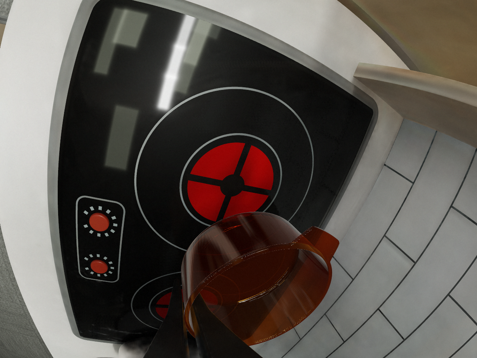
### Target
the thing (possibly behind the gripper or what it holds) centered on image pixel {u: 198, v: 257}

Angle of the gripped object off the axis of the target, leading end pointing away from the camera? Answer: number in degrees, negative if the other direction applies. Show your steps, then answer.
Leading end at (242, 263)
30 mm back along its center line: (259, 296)
If it were straight, that would be at (259, 298)
The difference has a component of 2.2 px closer to the camera
At about 0.87 px/mm, that's 2.2 / 0.87 = 2.5 mm
Its back end leans asin(2.5 / 30) = 5° that way, so its leading end points farther from the camera
Answer: 5
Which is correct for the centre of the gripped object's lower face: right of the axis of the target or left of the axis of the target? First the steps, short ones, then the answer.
Leading end at (242, 263), target at (198, 257)
Gap along the axis ≈ 12.5 mm
Pushed straight on, it lands at (236, 250)
Its miss has a component of 38.9 px right
Scale that way ≈ 1.48 px/mm
Offset = 38.9 / 1.48 = 26.3 mm
Answer: Right
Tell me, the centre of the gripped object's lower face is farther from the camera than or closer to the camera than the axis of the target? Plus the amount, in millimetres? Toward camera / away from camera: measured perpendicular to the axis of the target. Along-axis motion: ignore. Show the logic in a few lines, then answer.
Leading end at (242, 263), target at (198, 257)
Gap along the axis ≈ 12.5 mm
Pushed straight on, it lands at (236, 250)
Its miss has a component of 6.2 px farther from the camera
Scale that way ≈ 1.01 px/mm
Offset = 6.2 / 1.01 = 6.1 mm
Answer: Farther, 6.1 mm
